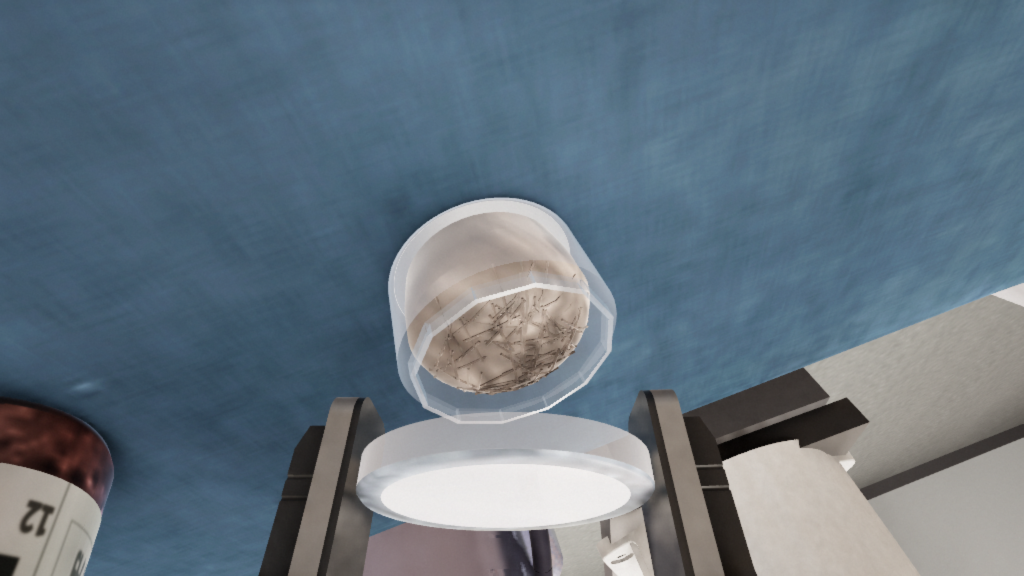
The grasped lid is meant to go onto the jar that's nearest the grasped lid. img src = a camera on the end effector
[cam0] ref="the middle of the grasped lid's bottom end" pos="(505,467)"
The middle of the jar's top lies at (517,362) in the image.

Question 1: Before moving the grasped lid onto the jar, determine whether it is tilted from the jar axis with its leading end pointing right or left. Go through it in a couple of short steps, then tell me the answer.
Leading end at (505,467)
10 mm back along its center line: (506,517)
If it were straight, that would be at (519,512)
The difference has a component of 14.0 px left
At about 4.9 px/mm, that's 14.0 / 4.9 = 2.9 mm
Its back end leans asin(2.9 / 10) = 17° that way, so its leading end points right
=> Right
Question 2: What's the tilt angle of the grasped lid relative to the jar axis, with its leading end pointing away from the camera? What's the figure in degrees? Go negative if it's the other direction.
-8
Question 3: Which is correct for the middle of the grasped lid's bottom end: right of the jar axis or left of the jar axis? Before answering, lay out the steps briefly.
Leading end at (505,467), jar at (517,362)
Gap along the axis ≈ 26.6 mm
Pushed straight on, it lands at (478,373)
Its miss has a component of 40.3 px left
Scale that way ≈ 3.86 px/mm
Offset = 40.3 / 3.86 = 10.4 mm
=> Left
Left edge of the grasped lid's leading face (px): (370,475)
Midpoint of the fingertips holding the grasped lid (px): (505,416)
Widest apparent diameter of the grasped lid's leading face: 288 px
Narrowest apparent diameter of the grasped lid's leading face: 90 px
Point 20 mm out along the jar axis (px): (541,428)
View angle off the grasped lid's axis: 73 degrees
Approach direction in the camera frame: [-0.28, -0.66, 0.70]
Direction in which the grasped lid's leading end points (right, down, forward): [-0.01, -0.80, 0.60]
